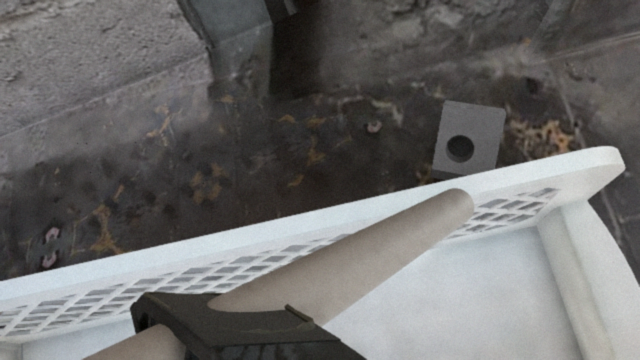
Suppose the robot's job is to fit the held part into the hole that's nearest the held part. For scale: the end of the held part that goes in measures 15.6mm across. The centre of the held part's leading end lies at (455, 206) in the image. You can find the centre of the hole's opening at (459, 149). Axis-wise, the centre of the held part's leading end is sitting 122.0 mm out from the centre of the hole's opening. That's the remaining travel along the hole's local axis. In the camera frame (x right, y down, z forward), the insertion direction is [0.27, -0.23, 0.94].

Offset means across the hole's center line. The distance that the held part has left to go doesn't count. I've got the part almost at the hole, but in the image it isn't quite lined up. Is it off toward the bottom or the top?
bottom
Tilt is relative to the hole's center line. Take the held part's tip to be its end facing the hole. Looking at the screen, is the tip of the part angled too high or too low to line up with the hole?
Too low
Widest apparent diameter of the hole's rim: 29 px
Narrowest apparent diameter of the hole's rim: 27 px
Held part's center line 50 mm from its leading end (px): (416, 229)
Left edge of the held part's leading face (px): (437, 204)
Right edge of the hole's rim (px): (474, 149)
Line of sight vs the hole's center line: 10 degrees
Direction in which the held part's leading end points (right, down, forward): [0.48, -0.12, 0.87]
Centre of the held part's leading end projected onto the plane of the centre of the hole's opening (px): (463, 153)
